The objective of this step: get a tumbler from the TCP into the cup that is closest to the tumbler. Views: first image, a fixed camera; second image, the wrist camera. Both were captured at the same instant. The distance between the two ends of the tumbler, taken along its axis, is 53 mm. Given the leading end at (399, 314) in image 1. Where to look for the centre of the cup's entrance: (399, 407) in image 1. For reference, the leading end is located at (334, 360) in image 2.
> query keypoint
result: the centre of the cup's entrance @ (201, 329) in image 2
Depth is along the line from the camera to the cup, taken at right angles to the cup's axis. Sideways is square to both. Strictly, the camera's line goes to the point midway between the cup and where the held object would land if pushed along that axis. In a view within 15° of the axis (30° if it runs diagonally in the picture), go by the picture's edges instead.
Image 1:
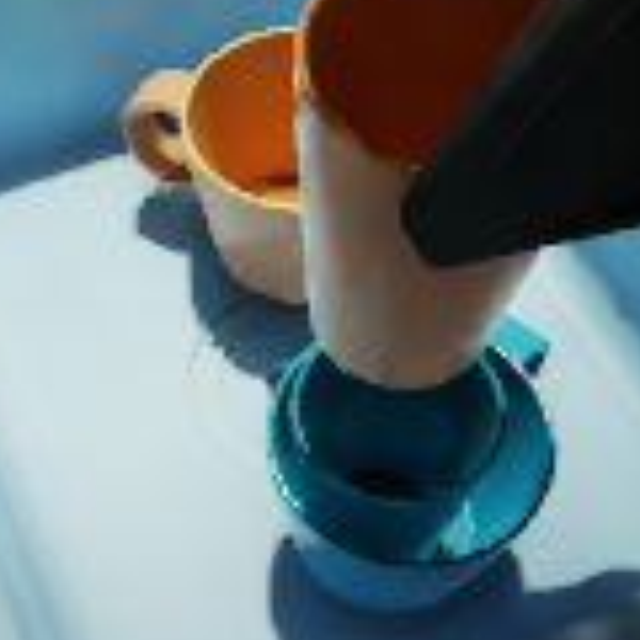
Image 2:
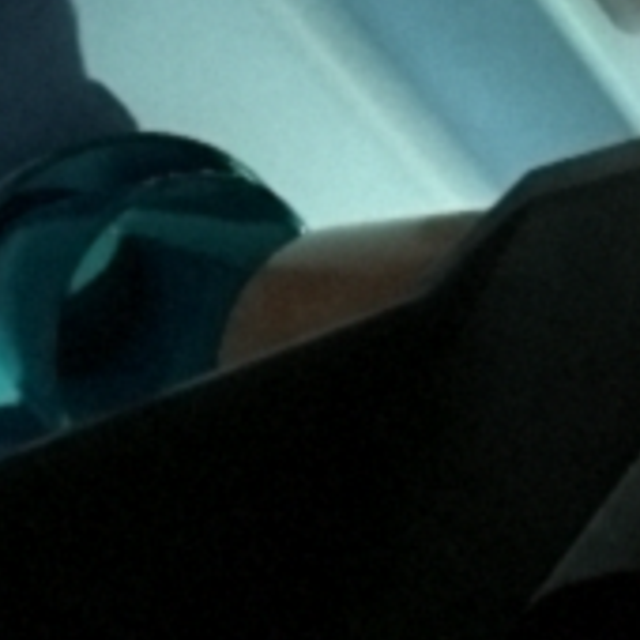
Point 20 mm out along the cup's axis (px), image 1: (413, 345)
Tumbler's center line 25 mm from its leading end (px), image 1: (423, 210)
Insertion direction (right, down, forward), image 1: [-0.01, 0.42, 0.91]
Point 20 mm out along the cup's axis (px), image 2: (281, 351)
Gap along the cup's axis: 25.8 mm
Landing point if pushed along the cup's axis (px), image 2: (225, 331)
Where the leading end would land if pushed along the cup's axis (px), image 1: (382, 398)
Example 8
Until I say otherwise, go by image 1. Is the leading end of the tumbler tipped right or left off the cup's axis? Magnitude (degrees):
Left, 1°
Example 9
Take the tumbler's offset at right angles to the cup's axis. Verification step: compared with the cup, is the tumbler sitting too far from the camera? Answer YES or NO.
YES
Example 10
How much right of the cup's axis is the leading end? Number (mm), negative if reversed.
-3.3
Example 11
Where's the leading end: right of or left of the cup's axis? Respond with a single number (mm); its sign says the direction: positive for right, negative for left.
-3.3
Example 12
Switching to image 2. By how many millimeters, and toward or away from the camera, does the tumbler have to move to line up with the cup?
3.5 mm toward the camera.
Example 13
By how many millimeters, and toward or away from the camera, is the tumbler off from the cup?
3.5 mm away from the camera.
